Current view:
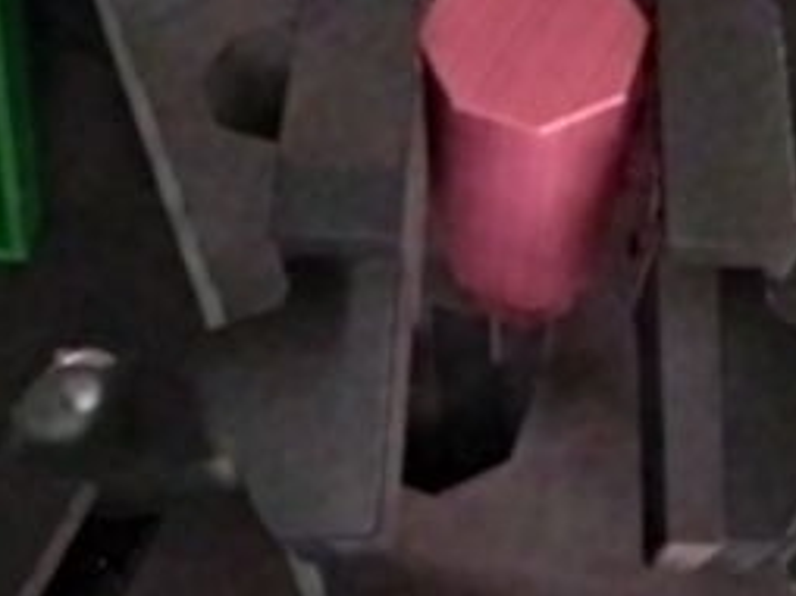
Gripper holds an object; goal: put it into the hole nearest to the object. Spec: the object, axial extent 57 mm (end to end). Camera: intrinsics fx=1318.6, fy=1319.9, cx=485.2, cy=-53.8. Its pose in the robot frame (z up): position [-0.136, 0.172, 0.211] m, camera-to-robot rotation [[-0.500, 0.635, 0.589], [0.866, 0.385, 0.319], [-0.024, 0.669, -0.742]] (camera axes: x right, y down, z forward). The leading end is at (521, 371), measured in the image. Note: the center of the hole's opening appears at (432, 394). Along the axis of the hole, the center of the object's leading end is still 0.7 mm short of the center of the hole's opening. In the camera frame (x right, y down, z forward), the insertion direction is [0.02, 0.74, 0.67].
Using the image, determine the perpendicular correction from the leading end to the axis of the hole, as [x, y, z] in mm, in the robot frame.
[4.4, -7.4, 2.1]
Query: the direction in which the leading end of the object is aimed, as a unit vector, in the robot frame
[0.85, 0.50, -0.15]
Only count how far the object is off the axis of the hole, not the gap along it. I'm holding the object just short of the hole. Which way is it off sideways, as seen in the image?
Right.
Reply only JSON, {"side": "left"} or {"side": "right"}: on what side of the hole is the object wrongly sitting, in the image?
{"side": "right"}
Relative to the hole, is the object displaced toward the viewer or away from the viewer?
Away from the viewer
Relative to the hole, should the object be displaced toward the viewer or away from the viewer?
Toward the viewer
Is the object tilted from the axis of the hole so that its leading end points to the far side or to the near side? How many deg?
9 degrees to the far side
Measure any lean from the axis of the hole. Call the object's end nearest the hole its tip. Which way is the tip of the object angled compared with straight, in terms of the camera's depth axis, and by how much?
Away from the camera, 9°
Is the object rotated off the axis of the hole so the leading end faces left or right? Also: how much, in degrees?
0 degrees
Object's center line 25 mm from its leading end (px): (525, 255)
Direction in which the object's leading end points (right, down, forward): [0.01, 0.63, 0.78]
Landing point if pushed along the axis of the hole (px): (521, 375)
